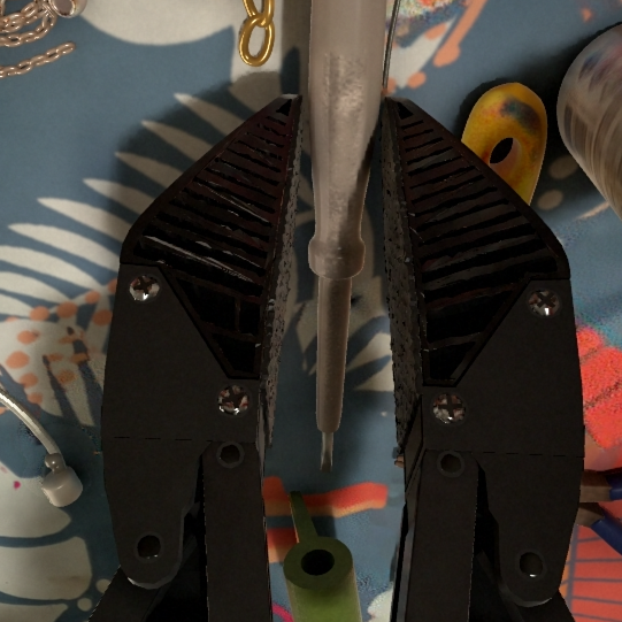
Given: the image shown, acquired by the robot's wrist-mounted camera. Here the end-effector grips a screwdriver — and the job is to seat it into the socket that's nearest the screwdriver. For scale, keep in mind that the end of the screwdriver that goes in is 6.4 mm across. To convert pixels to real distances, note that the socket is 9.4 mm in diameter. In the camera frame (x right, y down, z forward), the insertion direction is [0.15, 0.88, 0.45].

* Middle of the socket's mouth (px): (317, 562)
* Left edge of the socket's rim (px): (300, 565)
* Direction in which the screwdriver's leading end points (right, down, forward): [-0.01, 0.87, 0.49]
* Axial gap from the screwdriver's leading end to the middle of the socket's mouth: 30 mm
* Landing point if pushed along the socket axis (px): (339, 556)
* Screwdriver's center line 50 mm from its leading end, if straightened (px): (299, 304)

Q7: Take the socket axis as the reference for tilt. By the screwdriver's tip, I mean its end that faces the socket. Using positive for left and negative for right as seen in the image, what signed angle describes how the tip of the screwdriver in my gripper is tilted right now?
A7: 9°

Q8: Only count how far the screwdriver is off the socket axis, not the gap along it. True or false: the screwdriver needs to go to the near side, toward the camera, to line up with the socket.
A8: True

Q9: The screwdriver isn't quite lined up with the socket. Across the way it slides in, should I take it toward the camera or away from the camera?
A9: toward

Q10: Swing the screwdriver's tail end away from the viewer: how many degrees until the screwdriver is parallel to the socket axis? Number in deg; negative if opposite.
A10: 3

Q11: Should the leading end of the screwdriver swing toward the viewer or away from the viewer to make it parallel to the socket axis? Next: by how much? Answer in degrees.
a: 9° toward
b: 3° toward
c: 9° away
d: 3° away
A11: b
